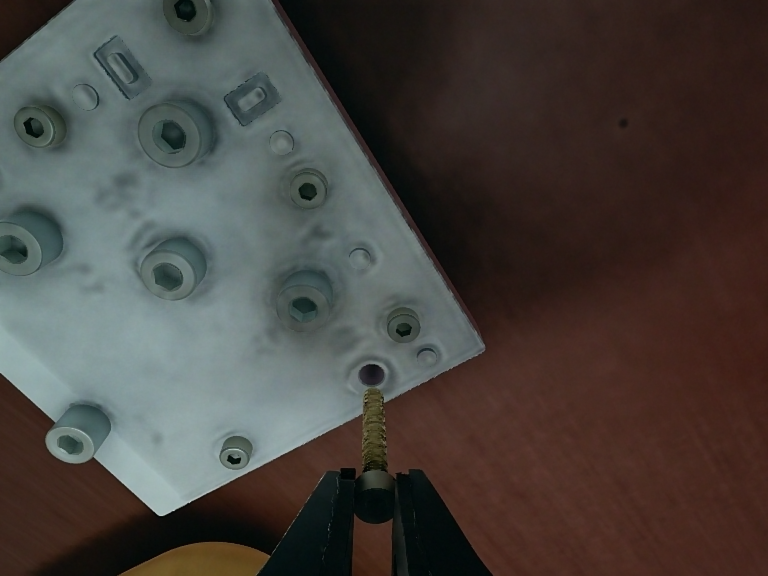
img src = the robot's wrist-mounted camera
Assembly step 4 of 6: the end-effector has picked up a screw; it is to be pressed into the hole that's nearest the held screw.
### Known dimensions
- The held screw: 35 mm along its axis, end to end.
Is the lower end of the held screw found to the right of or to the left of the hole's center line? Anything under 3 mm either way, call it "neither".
neither
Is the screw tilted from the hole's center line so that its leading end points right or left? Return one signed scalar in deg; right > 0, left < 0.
-1.1
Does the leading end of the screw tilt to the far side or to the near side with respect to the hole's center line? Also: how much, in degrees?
2.6° to the far side
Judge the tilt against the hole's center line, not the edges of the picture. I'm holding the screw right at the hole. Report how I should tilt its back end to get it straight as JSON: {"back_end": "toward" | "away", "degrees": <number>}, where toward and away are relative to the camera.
{"back_end": "away", "degrees": 2.6}
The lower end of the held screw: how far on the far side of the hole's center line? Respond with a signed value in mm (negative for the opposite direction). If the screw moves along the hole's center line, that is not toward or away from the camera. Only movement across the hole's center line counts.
-3.2
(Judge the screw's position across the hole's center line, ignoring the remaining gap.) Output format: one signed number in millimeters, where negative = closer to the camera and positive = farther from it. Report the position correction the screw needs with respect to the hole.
3.2
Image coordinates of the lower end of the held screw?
(373, 393)
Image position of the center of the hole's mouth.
(371, 375)
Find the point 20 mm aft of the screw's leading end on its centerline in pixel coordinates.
(374, 450)
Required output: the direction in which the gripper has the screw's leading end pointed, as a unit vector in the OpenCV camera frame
[-0.03, -0.38, 0.93]
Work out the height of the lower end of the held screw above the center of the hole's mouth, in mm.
12.3
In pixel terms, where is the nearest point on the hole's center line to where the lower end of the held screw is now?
(371, 405)
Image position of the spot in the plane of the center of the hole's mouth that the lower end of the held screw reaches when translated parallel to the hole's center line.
(373, 365)
